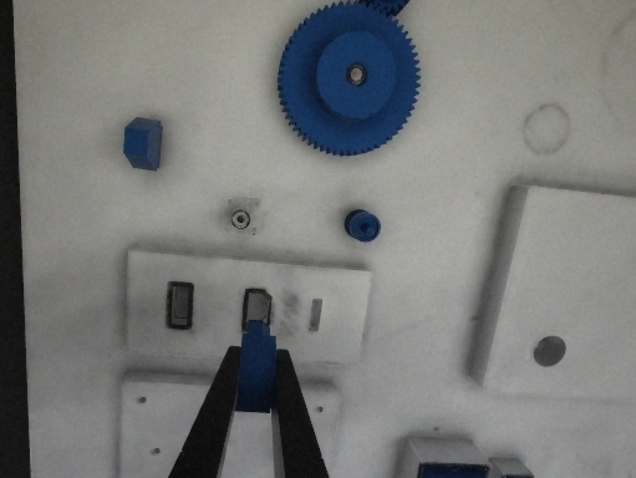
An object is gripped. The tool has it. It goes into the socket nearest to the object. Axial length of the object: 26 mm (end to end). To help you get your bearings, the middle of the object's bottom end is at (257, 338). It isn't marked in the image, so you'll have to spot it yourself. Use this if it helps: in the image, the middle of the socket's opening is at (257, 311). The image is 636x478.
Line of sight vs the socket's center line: 20 degrees
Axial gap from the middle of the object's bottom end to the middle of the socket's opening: 37 mm
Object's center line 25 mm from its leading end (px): (255, 387)

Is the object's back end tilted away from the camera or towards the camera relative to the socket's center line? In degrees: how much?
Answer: Away, 15 degrees

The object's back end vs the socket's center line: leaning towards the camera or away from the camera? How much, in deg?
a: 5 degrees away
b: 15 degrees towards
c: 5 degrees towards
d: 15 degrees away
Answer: d
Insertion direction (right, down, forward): [-0.07, -0.22, 0.97]

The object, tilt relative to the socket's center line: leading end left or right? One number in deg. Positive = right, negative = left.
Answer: +2

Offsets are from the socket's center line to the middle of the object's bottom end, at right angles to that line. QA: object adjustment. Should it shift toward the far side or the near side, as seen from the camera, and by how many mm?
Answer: Far side, 3 mm

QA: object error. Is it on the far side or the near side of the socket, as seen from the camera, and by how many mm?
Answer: Near side, 3 mm
